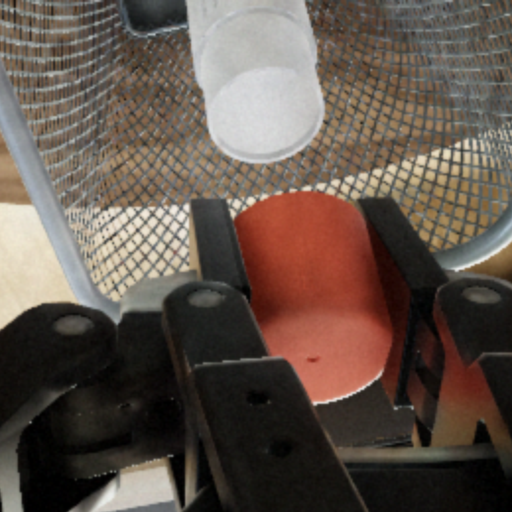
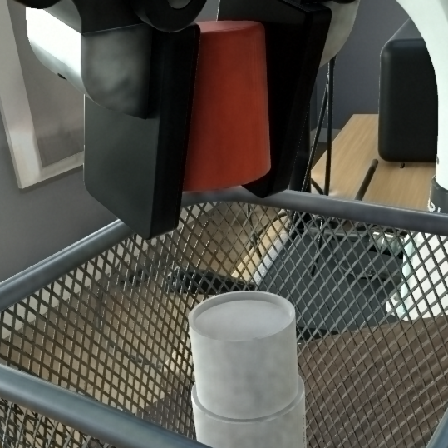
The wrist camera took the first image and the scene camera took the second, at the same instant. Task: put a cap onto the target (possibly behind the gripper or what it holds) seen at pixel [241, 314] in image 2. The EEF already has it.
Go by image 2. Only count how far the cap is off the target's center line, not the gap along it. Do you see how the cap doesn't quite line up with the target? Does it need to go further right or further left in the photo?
It needs to go further right.
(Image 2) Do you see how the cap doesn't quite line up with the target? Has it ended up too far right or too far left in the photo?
It's ended up too far left.
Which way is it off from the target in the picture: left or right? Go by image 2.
Left
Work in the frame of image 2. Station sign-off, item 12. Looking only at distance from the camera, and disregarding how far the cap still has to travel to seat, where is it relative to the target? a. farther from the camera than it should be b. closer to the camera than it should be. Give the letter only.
a
